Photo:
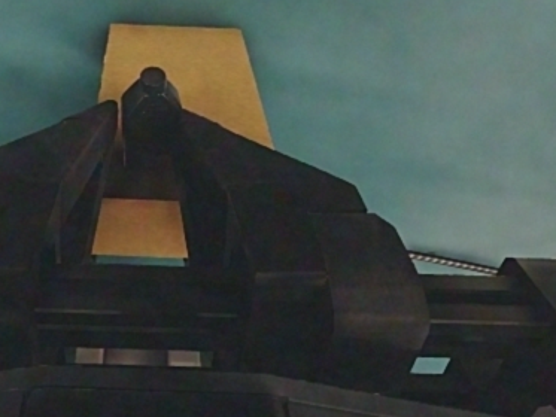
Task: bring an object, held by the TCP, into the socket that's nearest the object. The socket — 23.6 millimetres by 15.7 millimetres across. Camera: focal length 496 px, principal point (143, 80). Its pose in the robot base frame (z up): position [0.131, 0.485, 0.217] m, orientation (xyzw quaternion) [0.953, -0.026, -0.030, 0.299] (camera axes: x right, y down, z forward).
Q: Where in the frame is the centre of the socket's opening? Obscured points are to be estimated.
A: (158, 154)
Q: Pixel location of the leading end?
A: (149, 145)
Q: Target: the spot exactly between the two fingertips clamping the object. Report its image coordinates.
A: (149, 122)
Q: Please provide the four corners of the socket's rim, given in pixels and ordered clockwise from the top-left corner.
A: (125, 137), (191, 140), (193, 172), (122, 169)
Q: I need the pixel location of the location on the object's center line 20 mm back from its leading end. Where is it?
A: (151, 108)
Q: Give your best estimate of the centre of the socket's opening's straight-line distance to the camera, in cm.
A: 17.2 cm
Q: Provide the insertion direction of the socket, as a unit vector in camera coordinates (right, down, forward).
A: [-0.03, 0.82, 0.57]
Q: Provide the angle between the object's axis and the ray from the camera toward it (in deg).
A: 34
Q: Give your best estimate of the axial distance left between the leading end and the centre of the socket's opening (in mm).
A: 3.6
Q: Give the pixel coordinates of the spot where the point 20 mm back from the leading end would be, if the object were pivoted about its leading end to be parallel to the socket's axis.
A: (151, 98)
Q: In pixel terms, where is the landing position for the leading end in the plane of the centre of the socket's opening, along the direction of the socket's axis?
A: (148, 153)
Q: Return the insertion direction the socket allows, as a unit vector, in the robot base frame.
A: [-0.10, -0.99, 0.00]
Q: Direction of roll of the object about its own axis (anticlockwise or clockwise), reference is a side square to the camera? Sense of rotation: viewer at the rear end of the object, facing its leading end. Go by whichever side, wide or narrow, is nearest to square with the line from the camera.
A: Anticlockwise
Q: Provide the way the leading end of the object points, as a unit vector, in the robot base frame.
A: [-0.10, -0.97, -0.23]
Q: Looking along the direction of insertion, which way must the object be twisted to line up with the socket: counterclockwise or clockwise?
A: clockwise
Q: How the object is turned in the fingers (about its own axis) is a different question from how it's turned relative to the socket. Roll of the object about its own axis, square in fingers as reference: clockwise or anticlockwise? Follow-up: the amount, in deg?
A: 10° anticlockwise
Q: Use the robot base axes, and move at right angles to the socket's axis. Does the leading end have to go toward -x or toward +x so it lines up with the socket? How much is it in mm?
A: 3.1 mm +x
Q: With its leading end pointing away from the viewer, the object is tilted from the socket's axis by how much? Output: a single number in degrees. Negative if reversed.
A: +13
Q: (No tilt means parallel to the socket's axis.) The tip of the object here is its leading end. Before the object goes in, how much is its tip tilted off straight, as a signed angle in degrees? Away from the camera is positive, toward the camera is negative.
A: +13°
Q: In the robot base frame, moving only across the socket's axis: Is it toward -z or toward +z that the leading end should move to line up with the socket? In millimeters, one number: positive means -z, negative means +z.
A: -0.3
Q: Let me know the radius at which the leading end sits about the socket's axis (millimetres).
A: 3.2
